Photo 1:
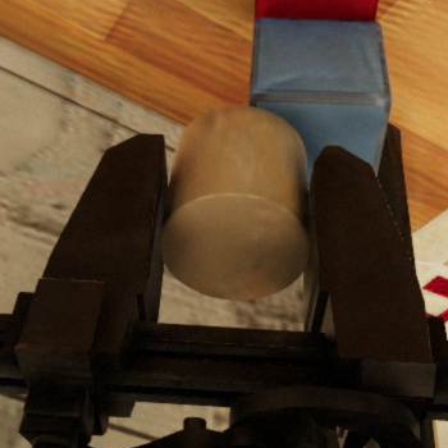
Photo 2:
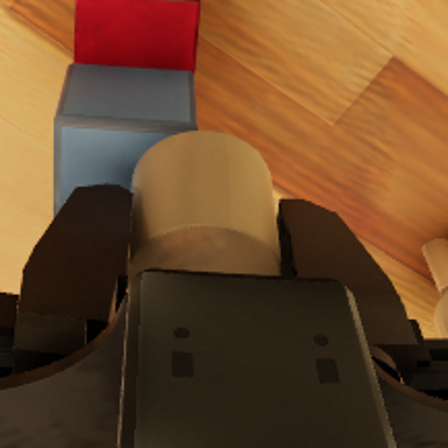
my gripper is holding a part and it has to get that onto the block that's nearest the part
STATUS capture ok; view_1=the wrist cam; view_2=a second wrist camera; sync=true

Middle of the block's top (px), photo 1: [315, 146]
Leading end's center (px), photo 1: [240, 158]
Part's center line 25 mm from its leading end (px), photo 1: [235, 237]
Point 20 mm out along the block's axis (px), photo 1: [317, 216]
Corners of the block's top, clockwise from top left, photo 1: [248, 94], [393, 100], [374, 192], [247, 187]
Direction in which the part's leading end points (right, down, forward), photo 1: [0.05, -0.60, 0.80]
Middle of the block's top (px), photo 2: [123, 183]
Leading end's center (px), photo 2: [201, 184]
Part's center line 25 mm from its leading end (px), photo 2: [203, 268]
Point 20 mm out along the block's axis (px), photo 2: [118, 237]
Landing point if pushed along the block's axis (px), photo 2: [201, 178]
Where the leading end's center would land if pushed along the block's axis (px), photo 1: [241, 150]
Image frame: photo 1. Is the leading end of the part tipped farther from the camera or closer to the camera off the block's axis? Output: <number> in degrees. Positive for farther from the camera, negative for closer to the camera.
+8
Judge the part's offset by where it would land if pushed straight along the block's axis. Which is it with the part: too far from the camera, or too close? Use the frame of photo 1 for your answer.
Too far from the camera, 2 mm.
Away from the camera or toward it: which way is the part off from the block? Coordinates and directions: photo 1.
away
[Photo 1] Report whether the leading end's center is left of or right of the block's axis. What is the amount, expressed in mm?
Left, 17 mm
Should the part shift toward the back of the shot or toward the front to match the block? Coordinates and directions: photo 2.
Toward the back
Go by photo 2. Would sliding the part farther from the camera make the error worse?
No
